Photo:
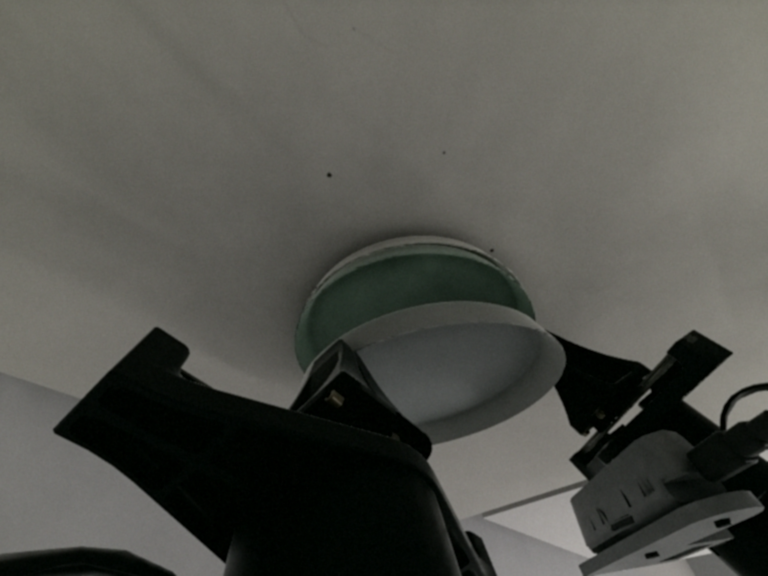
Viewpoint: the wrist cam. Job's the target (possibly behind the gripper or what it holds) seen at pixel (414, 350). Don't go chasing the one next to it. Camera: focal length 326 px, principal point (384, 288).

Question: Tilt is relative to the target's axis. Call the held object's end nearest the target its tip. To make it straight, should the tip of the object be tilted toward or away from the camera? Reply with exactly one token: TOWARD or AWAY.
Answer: AWAY

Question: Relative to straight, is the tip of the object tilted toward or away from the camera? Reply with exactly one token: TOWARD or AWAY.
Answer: TOWARD

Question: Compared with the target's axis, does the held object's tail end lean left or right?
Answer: Right

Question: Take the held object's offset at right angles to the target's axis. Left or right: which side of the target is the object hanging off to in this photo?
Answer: right

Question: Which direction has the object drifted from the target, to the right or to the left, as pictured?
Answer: It has drifted to the right.

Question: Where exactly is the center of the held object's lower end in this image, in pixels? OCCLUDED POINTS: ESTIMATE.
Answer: (423, 375)

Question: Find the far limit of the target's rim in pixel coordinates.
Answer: (425, 409)

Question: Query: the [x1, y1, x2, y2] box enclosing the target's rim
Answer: [296, 253, 531, 411]

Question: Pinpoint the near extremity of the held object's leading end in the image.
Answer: (412, 304)

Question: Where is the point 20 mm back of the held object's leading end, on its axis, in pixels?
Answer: (429, 401)

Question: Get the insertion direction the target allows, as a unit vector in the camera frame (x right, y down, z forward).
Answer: [-0.06, -0.64, 0.77]

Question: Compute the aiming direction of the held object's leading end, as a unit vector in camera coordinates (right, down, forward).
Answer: [-0.15, -0.72, 0.68]

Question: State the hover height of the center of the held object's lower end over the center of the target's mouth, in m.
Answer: 0.022 m

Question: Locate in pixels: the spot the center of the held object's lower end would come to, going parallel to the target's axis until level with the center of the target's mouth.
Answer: (418, 351)
